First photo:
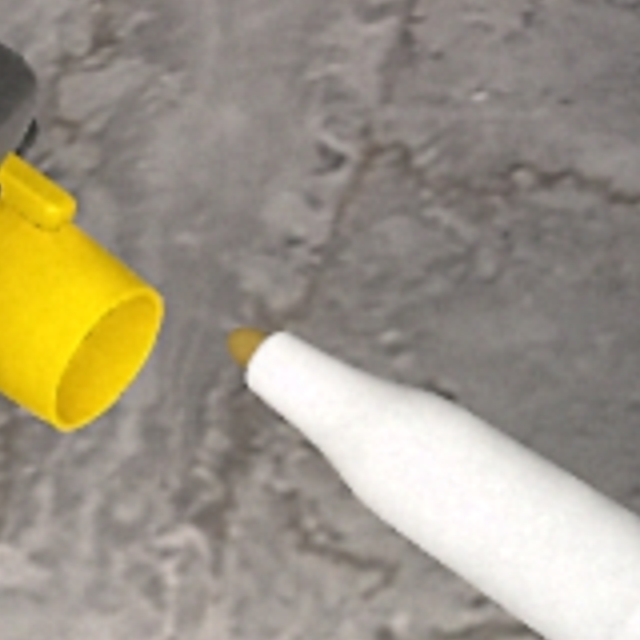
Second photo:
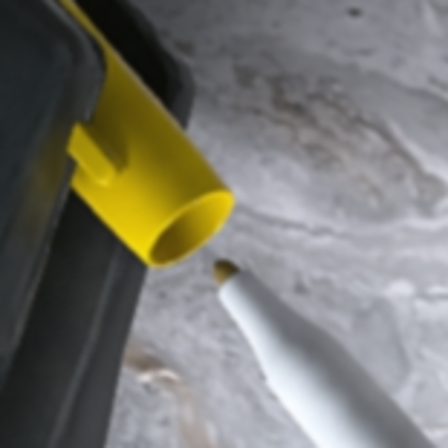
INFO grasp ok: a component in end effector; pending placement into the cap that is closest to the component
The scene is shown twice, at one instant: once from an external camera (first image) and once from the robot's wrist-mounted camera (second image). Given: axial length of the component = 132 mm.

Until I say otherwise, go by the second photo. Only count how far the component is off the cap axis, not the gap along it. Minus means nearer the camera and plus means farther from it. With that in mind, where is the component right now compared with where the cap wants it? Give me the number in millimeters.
-6 mm
